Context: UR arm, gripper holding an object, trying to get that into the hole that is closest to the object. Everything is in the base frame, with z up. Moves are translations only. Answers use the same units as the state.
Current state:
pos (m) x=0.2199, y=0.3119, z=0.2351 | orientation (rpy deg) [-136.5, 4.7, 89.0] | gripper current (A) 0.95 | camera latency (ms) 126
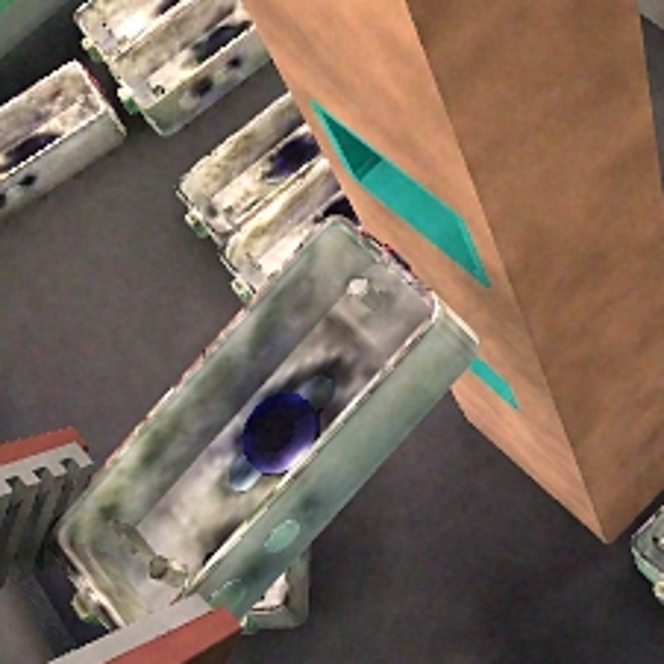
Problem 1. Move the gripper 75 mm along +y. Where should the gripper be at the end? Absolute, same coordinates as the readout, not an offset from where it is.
x=0.2199, y=0.3869, z=0.2351
